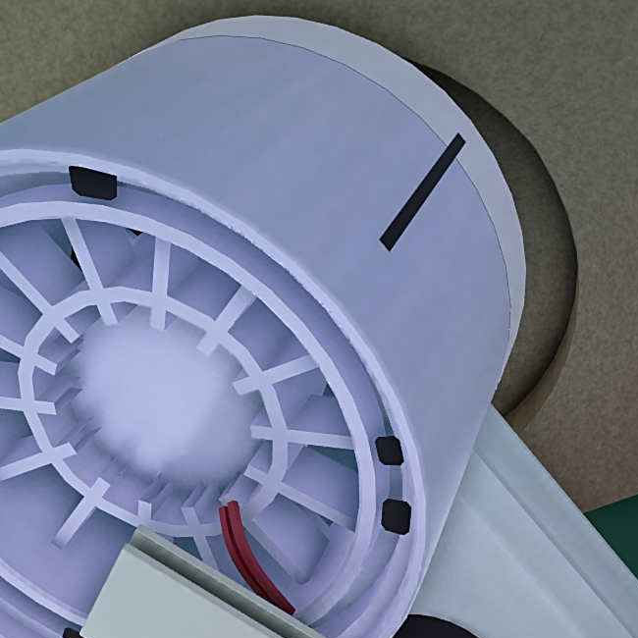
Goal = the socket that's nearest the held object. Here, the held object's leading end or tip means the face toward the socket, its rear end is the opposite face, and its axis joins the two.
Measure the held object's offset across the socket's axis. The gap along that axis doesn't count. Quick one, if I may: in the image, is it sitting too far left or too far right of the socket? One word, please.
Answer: left
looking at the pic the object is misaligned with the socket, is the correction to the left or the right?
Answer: to the right
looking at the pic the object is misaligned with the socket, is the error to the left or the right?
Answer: to the left
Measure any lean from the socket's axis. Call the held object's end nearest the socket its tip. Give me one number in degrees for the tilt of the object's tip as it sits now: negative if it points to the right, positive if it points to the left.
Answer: -7°
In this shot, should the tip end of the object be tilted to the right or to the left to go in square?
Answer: It should be tilted to the left.
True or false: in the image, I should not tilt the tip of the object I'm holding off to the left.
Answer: False
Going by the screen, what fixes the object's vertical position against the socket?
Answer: Bring it lower
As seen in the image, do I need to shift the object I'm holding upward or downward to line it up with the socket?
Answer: downward
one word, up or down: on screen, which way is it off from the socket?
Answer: up
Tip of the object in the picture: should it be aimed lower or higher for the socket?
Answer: lower
